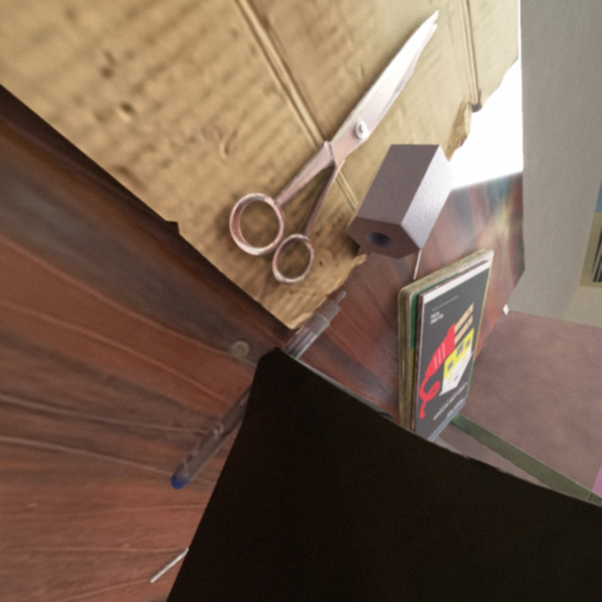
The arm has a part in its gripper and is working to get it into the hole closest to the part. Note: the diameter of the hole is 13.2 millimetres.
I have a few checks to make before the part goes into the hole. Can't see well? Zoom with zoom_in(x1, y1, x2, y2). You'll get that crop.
zoom_in(230, 170, 420, 360)
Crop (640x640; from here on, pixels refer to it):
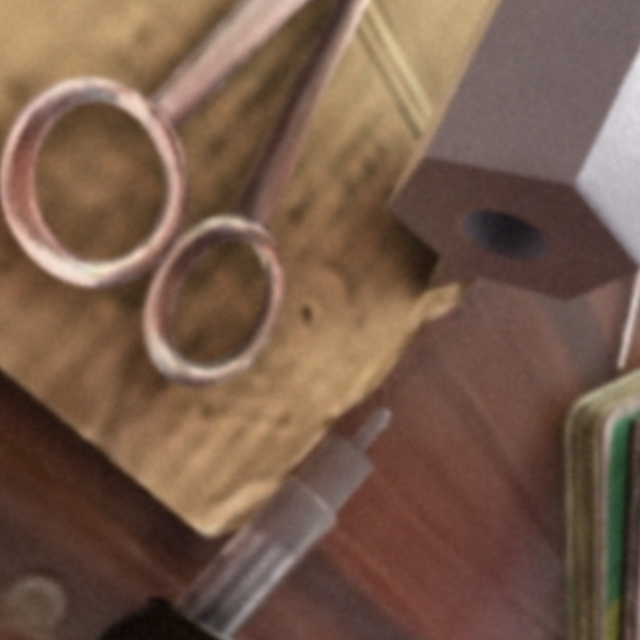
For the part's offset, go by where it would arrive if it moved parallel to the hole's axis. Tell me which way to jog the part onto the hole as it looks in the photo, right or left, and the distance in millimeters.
Right, 4.0 millimeters
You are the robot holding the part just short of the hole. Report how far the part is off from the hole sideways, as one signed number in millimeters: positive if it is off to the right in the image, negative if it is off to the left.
-4.0 mm
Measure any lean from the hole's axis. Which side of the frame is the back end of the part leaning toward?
Left
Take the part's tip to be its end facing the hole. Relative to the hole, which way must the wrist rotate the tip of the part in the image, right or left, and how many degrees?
Left, 15 degrees
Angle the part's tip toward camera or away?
toward
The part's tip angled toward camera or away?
away
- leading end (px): [387, 410]
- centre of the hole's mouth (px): [503, 236]
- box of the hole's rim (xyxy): [460, 209, 549, 260]
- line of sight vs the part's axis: 76°
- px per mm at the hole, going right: 7.0
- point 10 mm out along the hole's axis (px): [473, 297]
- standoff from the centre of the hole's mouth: 30.4 mm
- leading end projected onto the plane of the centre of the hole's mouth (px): [477, 225]
